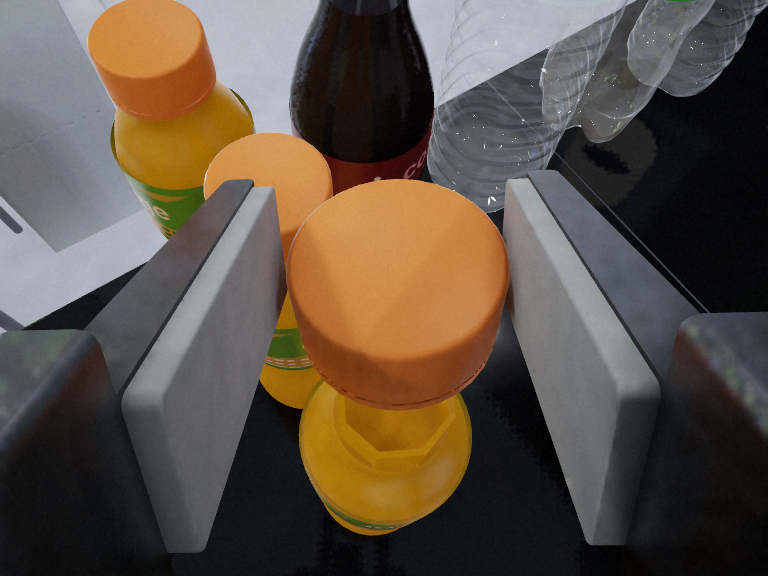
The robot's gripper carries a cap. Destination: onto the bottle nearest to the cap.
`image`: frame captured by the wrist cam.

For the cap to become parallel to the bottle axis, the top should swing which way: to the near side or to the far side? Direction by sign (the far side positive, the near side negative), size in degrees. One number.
-7

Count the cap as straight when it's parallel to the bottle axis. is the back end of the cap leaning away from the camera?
yes

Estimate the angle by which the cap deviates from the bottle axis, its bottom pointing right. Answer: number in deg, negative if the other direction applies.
+6

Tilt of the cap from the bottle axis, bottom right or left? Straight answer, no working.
Right

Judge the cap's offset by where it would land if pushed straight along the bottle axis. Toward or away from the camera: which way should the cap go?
Toward the camera

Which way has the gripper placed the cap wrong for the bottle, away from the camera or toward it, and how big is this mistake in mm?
Away from the camera, 4.1 mm.

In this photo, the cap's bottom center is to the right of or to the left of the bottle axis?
Left

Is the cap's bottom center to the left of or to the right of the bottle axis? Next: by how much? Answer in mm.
Left, 3.1 mm

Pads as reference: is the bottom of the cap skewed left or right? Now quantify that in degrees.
0 degrees

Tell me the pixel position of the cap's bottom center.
(398, 318)

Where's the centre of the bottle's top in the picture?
(395, 398)

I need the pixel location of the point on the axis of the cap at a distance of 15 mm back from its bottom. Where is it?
(397, 268)

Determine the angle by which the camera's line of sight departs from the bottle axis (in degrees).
14 degrees

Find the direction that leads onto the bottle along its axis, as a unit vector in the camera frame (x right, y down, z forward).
[-0.05, 0.41, 0.91]

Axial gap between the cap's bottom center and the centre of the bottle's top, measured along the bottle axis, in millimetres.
Can't tell exactly from nearly end-on: about 25 to 39 mm. A side view would settle it.

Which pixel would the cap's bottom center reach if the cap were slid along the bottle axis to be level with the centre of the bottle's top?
(386, 376)

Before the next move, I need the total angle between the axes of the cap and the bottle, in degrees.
9 degrees
